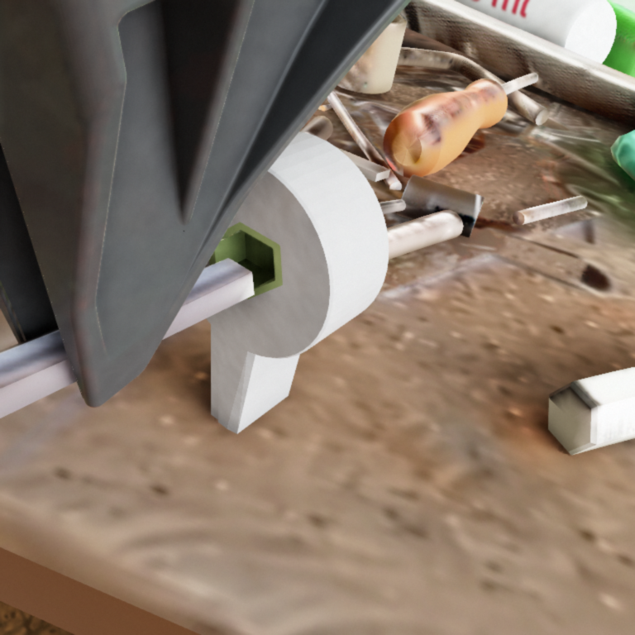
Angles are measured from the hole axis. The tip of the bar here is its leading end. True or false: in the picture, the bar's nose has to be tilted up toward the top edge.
True
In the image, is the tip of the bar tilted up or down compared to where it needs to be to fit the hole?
down
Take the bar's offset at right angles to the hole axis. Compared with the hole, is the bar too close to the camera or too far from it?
Too far
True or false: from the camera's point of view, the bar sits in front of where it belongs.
False
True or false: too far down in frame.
True
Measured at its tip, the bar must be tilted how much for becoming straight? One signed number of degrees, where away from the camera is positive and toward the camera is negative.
-3°
